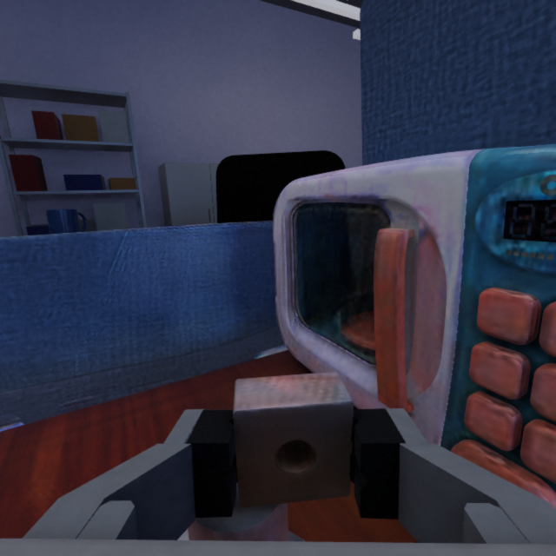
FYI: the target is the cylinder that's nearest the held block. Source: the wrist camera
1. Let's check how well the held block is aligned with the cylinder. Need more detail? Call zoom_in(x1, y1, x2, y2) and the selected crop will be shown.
zoom_in(110, 236, 430, 556)
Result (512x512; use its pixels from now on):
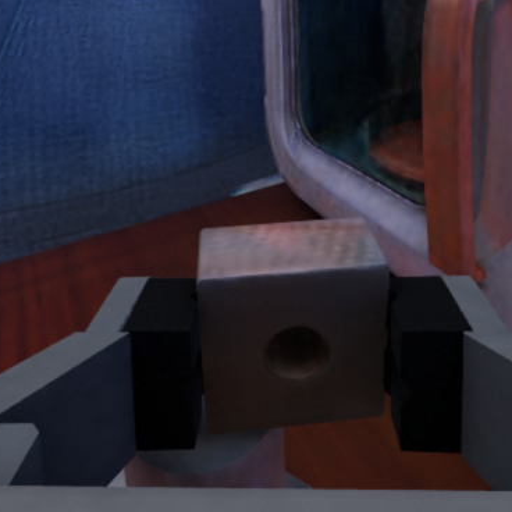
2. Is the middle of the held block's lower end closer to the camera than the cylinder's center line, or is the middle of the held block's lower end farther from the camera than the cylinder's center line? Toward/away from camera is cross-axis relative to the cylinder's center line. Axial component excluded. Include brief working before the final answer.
Leading end at (291, 389), cylinder at (201, 391)
Gap along the axis ≈ 0.7 mm
Pushed straight on, it lands at (291, 393)
Its miss has a component of 10.9 px closer to the camera
Scale that way ≈ 4.86 px/mm
Offset = 10.9 / 4.86 = 2.2 mm
=> Closer
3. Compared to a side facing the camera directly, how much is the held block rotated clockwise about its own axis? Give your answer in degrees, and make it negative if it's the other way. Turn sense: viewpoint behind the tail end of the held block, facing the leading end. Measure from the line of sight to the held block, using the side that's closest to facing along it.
-7
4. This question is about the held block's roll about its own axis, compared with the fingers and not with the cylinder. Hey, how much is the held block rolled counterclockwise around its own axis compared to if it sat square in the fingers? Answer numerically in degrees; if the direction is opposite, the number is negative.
7
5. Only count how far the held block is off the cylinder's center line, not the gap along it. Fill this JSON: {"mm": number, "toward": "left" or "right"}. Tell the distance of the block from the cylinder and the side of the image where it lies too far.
{"mm": 16.0, "toward": "right"}
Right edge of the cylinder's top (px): (282, 383)
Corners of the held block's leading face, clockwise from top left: (208, 365), (361, 350), (385, 418), (206, 438)
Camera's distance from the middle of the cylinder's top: 10.8 cm
